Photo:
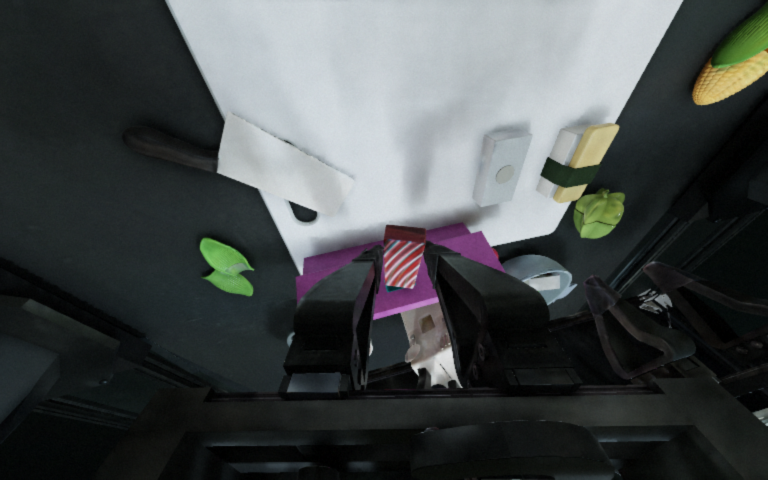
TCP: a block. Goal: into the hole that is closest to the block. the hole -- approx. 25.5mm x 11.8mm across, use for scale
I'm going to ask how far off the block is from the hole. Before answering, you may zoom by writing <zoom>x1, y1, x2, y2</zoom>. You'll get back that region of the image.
<zoom>330, 220, 440, 330</zoom>
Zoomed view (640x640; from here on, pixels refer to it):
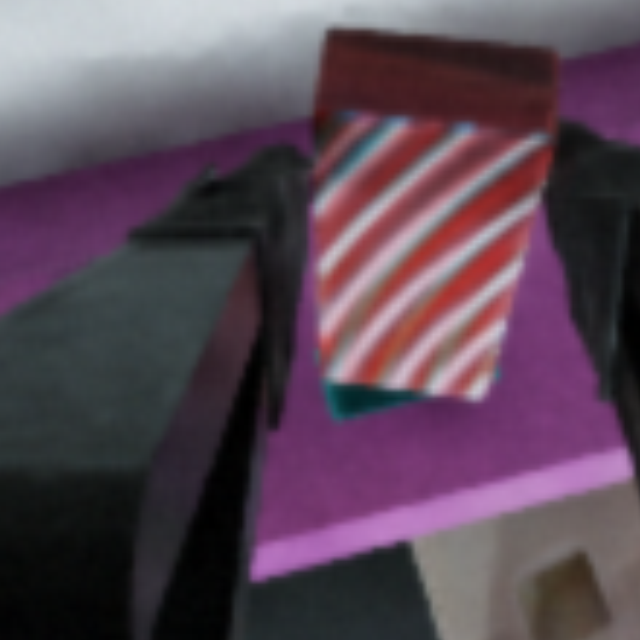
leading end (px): (405, 356)
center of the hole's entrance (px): (406, 363)
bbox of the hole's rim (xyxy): [321, 311, 493, 417]
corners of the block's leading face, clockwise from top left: (328, 312), (490, 332), (485, 401), (318, 380)
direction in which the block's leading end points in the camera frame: [0.01, 0.53, 0.85]

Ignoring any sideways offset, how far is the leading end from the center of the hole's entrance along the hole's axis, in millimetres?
Hard to tell at this size: roughly 0 to 23 mm. A closer look would settle it.
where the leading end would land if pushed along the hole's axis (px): (403, 393)

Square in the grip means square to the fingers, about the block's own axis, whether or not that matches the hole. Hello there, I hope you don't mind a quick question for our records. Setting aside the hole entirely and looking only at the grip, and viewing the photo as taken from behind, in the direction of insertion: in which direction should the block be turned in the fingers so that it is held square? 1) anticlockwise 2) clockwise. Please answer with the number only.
1

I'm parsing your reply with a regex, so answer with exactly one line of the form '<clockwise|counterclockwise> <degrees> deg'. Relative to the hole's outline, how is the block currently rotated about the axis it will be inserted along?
clockwise 22 deg

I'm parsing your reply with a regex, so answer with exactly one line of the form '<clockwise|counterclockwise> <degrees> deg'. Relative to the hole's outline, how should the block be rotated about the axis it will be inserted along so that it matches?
counterclockwise 22 deg

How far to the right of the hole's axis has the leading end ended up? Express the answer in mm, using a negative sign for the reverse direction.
-0.2

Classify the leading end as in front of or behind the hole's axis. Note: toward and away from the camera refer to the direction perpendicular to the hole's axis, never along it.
in front

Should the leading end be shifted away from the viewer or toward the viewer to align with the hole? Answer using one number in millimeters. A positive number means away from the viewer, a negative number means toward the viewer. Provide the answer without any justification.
5.1

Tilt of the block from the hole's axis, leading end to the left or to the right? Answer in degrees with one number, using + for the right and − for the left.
-1
